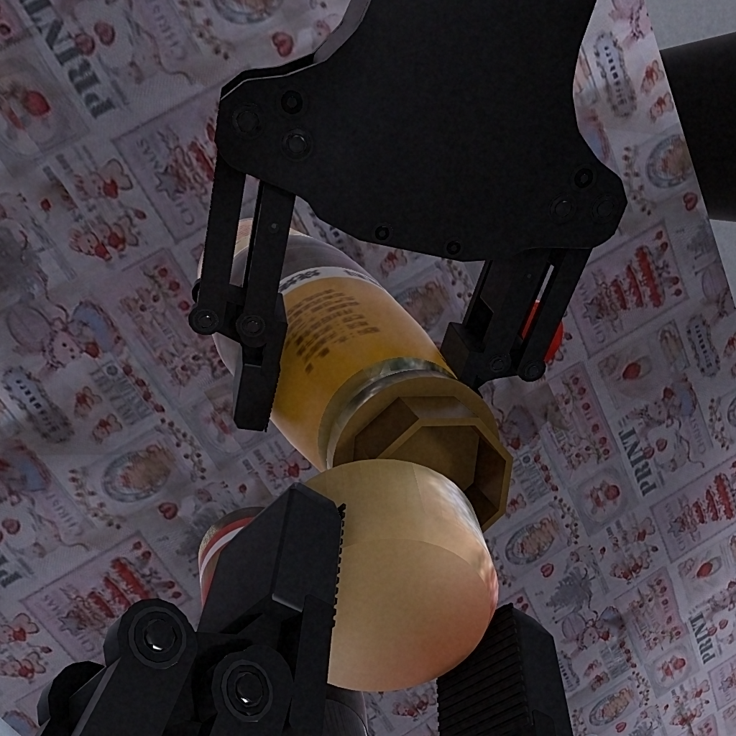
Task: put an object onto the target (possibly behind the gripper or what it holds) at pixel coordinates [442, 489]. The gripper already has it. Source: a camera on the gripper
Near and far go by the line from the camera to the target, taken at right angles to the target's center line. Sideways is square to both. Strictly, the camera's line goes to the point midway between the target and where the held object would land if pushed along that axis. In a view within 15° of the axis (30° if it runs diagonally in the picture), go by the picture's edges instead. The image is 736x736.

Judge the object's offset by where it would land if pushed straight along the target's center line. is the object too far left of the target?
yes
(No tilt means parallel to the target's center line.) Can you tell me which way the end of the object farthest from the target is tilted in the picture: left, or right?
Left
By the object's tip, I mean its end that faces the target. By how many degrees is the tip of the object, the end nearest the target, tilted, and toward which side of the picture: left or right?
13° to the right
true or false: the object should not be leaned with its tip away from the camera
false
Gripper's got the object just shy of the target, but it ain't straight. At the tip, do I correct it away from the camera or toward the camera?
Away
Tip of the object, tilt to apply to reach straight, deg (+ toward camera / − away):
-5°
